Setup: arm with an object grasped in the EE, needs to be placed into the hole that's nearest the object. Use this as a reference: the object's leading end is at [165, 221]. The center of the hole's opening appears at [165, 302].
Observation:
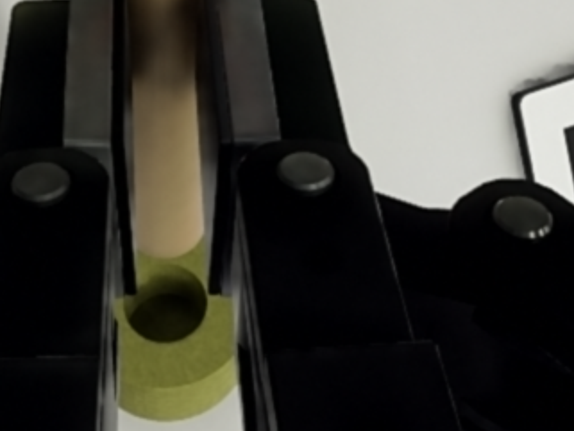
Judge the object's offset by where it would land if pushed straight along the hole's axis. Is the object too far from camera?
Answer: No
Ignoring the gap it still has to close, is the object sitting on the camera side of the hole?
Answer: Yes
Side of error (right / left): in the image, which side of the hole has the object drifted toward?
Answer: Right
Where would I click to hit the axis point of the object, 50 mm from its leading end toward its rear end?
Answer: [161, 42]
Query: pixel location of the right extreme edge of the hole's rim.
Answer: [207, 299]
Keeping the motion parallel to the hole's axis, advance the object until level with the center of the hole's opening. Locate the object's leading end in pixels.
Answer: [170, 323]
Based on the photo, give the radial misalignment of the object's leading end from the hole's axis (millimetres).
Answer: 4 mm
